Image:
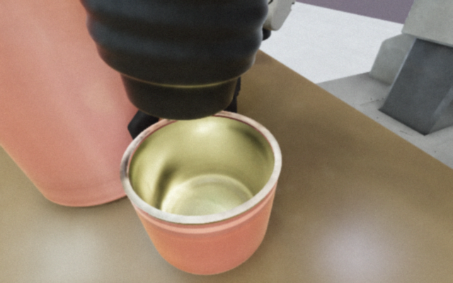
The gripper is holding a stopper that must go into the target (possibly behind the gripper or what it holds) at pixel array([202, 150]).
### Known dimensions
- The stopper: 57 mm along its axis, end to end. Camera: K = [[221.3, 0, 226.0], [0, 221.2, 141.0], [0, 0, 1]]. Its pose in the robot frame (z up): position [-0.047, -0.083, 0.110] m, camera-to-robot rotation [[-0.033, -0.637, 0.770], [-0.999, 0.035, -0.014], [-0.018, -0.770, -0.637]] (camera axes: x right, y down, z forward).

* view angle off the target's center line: 48°
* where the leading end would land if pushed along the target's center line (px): (192, 157)
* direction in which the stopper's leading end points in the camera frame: [-0.12, 0.74, 0.67]
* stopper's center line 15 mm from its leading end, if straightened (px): (173, 40)
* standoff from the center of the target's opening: 28.6 mm

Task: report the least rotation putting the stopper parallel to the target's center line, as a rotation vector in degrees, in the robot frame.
[-8, 3, 0]

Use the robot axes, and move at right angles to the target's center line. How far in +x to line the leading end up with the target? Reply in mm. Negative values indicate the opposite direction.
3.6
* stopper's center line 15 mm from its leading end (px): (181, 41)

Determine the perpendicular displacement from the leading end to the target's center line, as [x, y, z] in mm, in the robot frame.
[3.6, -3.7, 0.0]

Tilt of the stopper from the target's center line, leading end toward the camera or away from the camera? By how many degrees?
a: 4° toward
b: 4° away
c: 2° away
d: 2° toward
b

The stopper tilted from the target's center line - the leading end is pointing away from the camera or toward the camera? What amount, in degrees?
4° away
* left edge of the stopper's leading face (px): (126, 91)
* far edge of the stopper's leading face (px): (180, 68)
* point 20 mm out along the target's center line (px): (197, 108)
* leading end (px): (182, 91)

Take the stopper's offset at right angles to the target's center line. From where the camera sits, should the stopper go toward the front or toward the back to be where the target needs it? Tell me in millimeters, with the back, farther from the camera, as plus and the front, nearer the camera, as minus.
+3.0 mm

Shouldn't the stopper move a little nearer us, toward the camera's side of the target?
No
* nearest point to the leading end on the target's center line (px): (194, 85)

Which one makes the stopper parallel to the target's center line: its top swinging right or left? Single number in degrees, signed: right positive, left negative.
-7

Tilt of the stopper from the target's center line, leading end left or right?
left
